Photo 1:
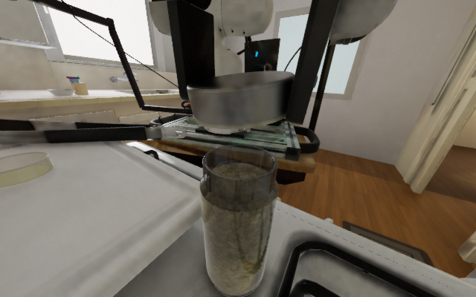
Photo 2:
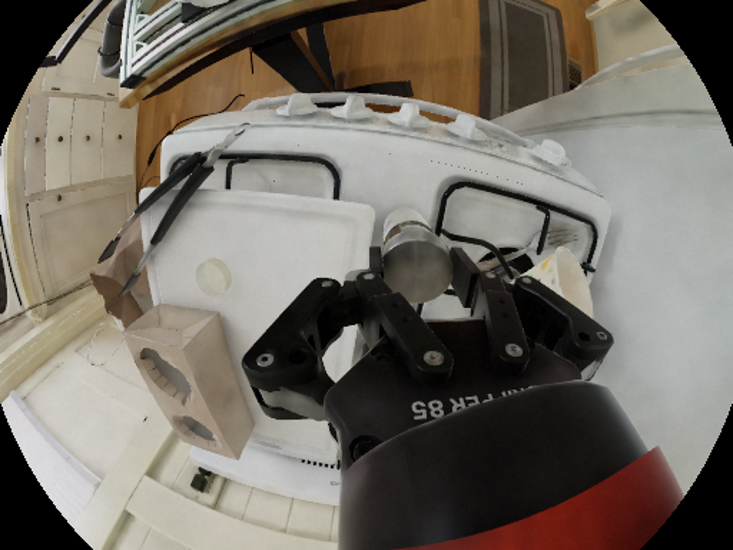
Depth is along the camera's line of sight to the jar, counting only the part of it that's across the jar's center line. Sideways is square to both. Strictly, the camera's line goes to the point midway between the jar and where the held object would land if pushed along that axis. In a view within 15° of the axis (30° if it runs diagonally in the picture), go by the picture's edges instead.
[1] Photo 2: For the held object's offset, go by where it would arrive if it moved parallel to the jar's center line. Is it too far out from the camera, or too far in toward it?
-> Too far in toward the camera, 2.3 mm.
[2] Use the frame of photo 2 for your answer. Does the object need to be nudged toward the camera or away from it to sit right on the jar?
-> Away from it
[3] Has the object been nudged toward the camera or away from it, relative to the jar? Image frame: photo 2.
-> Toward it
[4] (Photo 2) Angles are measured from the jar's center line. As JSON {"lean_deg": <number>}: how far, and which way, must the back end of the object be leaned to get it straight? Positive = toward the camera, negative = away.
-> {"lean_deg": 8}
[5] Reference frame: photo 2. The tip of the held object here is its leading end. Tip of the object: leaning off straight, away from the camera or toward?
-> Toward
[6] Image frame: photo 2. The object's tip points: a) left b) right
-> b
